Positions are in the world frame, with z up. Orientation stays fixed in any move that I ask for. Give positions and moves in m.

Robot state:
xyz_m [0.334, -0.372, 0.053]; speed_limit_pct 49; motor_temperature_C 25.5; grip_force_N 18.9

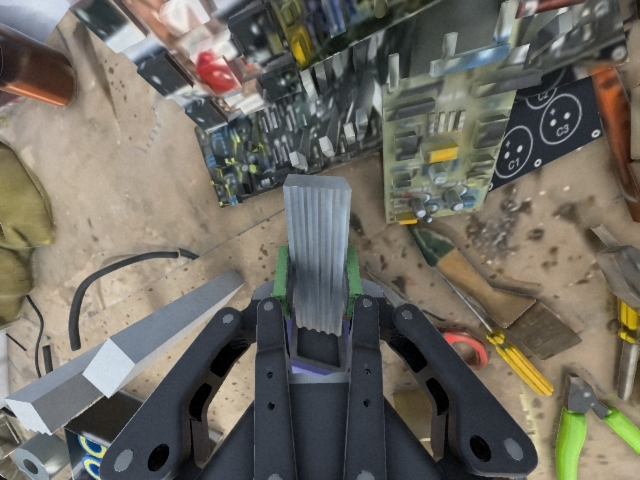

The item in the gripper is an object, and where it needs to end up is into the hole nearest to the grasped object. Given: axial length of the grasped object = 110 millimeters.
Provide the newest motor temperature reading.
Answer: 25.5 C
